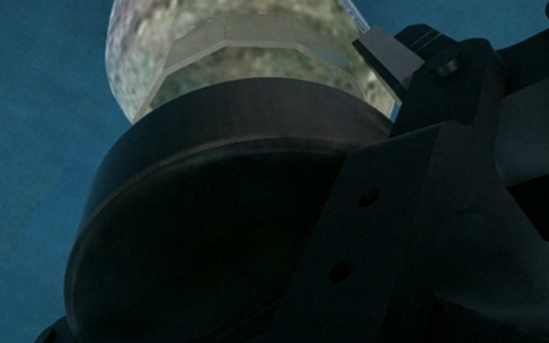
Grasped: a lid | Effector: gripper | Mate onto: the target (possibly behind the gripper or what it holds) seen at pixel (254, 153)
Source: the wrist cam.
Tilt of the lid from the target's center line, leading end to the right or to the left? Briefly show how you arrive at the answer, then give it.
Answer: Leading end at (257, 225)
10 mm back along its center line: (262, 263)
If it were straight, that would be at (257, 264)
The difference has a component of 5.2 px to the right
At about 5.57 px/mm, that's 5.2 / 5.57 = 0.9 mm
Its rear end leans asin(0.9 / 10) = 5° that way, so its leading end points to the left
So: left

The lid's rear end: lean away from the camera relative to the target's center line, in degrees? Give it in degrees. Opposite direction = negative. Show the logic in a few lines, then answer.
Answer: Leading end at (257, 225)
10 mm back along its center line: (262, 263)
If it were straight, that would be at (257, 264)
The difference has a component of 0.6 px nearer to the camera
At about 3.89 px/mm, that's 0.6 / 3.89 = 0.2 mm
Its rear end leans asin(0.2 / 10) = 1° that way, so its leading end points further from the camera
So: -1
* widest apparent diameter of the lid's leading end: 336 px
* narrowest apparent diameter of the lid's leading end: 255 px
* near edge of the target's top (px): (252, 38)
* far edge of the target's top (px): (255, 241)
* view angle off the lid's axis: 43°
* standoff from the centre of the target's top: 24.3 mm
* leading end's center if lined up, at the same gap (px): (255, 224)
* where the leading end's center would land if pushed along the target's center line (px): (255, 154)
